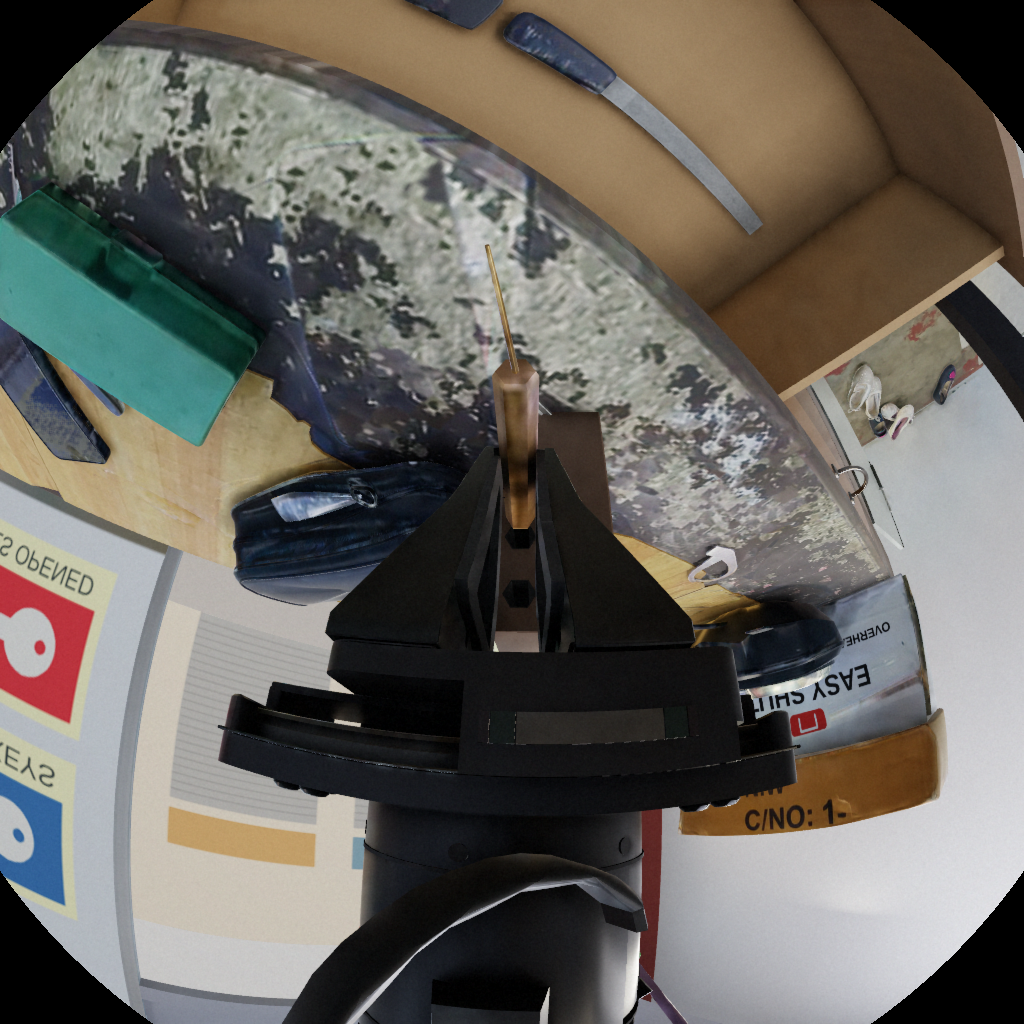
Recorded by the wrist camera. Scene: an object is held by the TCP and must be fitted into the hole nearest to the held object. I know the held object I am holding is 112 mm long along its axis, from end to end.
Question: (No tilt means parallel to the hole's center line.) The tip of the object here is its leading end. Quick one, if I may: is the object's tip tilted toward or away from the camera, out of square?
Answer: Away
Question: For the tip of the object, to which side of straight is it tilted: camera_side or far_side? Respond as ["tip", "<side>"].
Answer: ["tip", "far_side"]
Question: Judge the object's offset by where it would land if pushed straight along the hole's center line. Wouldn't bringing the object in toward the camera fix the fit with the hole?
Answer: Yes
